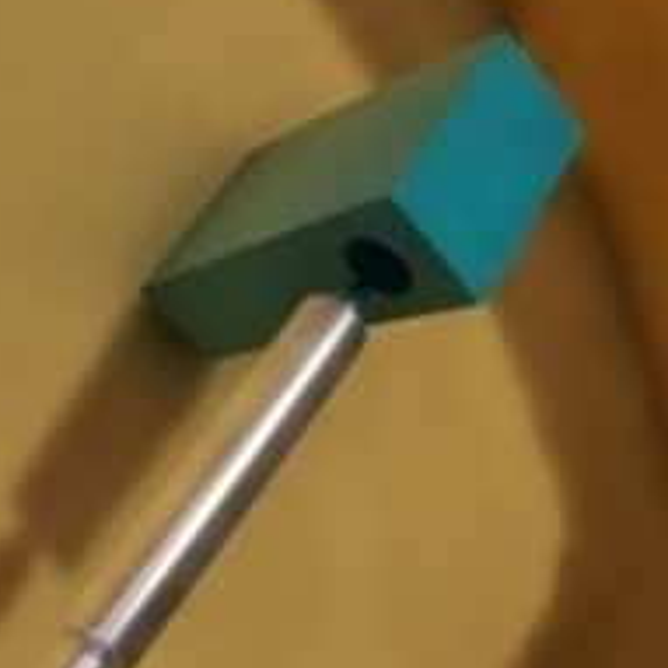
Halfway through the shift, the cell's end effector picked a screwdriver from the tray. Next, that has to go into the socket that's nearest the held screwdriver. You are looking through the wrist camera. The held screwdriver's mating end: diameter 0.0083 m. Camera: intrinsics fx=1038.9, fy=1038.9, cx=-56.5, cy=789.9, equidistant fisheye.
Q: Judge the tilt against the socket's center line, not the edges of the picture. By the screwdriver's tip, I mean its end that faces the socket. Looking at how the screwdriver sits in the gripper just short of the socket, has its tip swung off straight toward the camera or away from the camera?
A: Its tip has swung 7° away from the camera.
